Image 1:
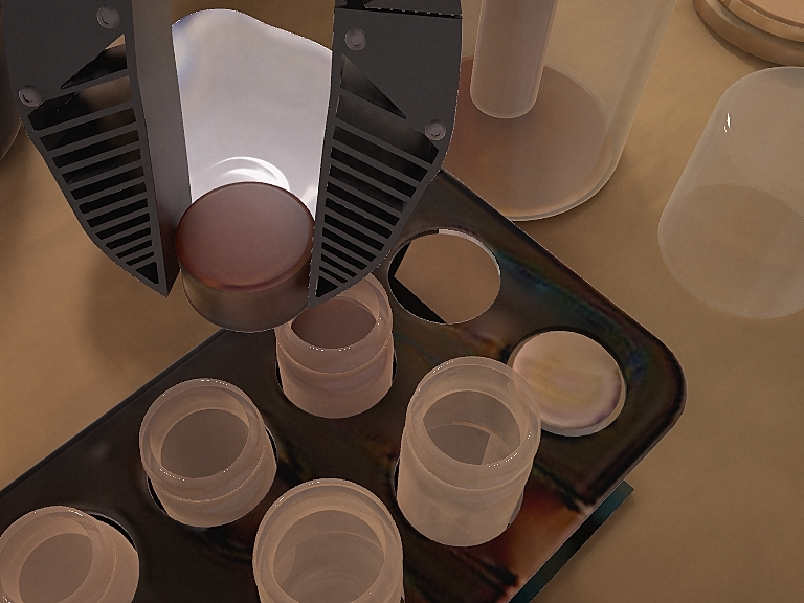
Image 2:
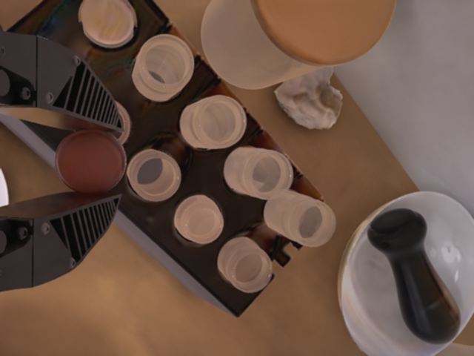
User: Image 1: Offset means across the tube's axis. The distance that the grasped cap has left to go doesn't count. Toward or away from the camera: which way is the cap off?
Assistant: Away from the camera
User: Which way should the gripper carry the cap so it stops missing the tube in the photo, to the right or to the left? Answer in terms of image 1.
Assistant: It should carry it to the right.
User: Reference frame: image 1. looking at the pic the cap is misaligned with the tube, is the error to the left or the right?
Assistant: to the left
